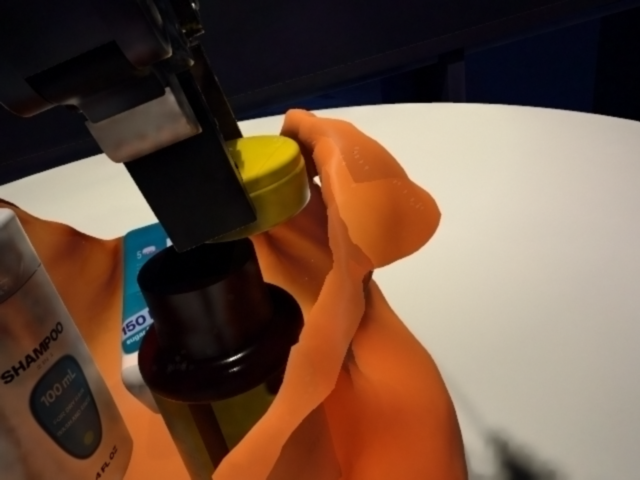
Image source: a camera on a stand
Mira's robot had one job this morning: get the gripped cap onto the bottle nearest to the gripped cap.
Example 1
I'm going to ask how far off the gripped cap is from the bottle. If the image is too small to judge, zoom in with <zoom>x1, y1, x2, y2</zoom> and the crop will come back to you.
<zoom>50, 50, 390, 390</zoom>
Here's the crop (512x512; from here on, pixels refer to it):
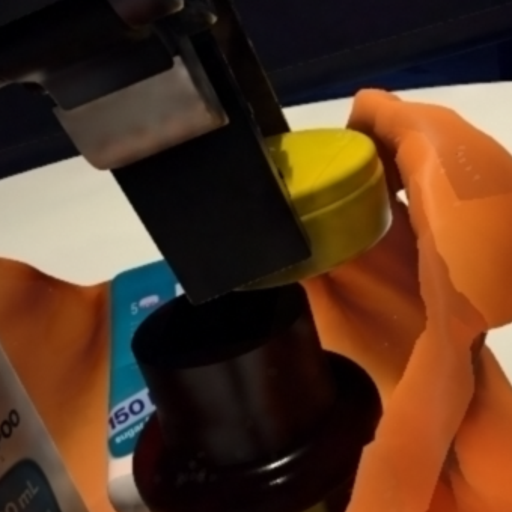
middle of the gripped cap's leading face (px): (290, 237)
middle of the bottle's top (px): (220, 316)
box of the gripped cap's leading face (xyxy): [187, 194, 392, 290]
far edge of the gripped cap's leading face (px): (275, 204)
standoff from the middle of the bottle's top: 8.1 mm
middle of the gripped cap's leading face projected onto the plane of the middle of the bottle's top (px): (300, 274)
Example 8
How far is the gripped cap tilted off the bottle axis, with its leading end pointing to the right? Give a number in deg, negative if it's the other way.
1
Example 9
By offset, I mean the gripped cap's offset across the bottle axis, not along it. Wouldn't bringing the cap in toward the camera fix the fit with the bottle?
Yes
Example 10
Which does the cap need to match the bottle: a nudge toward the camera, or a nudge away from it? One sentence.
It needs a nudge toward the camera.
